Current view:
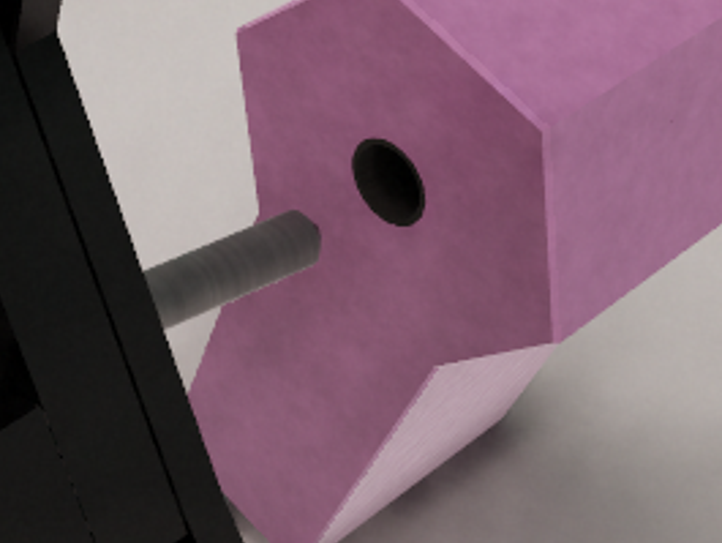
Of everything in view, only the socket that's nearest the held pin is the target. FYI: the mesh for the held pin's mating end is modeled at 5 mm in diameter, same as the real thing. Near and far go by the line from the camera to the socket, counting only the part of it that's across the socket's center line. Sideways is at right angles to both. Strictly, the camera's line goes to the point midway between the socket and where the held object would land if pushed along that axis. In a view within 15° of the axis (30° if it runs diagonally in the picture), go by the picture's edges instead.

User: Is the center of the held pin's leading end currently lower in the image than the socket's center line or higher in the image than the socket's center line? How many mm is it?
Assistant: 0.2 mm lower

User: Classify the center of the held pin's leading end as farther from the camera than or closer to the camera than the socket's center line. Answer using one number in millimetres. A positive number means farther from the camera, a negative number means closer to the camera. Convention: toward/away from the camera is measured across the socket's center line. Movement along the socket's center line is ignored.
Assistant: 1.7

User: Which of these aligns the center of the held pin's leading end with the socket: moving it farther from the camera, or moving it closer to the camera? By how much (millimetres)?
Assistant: 1.7 mm closer
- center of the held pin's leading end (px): (312, 233)
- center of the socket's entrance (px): (388, 182)
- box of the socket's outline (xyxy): [357, 144, 419, 220]
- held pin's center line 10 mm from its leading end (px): (220, 272)
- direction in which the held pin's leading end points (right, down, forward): [0.77, -0.32, 0.55]
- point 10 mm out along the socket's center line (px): (306, 233)
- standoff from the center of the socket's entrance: 8.3 mm
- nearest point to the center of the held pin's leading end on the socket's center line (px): (321, 224)
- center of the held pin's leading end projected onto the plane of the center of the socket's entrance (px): (378, 191)
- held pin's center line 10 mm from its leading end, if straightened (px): (227, 286)
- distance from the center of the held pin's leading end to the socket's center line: 1.8 mm
